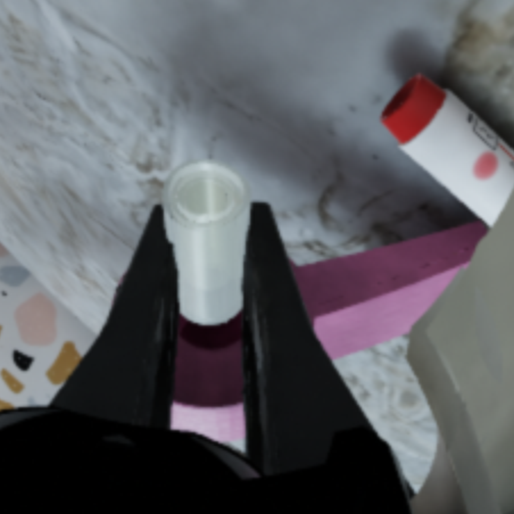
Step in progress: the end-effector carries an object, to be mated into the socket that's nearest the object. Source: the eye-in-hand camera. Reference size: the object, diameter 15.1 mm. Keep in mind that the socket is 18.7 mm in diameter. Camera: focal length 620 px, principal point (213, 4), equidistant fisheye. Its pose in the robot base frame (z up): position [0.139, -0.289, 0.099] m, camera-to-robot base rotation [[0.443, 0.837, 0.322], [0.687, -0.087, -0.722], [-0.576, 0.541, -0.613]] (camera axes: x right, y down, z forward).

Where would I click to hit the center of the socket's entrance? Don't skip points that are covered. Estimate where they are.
(211, 312)
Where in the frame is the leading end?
(209, 293)
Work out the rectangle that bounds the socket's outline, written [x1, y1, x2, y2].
[171, 277, 252, 349]
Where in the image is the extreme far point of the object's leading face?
(206, 263)
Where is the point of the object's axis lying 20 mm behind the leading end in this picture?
(207, 244)
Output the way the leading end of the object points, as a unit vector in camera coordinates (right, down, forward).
[0.01, 0.82, 0.58]
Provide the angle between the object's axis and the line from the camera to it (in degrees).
28
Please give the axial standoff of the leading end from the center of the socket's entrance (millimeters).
15.1
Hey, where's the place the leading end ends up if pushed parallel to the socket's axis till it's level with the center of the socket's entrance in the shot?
(212, 318)
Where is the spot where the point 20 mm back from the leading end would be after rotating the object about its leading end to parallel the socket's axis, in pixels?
(205, 251)
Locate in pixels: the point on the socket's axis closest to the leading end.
(209, 287)
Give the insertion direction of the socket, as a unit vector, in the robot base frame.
[0.86, -0.51, 0.00]
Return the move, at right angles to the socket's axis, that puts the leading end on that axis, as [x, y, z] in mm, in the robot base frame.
[-0.5, -0.8, -1.2]
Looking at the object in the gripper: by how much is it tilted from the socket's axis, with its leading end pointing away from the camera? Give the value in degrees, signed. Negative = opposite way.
-5
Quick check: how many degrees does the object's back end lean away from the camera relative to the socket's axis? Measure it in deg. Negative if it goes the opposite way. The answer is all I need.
5
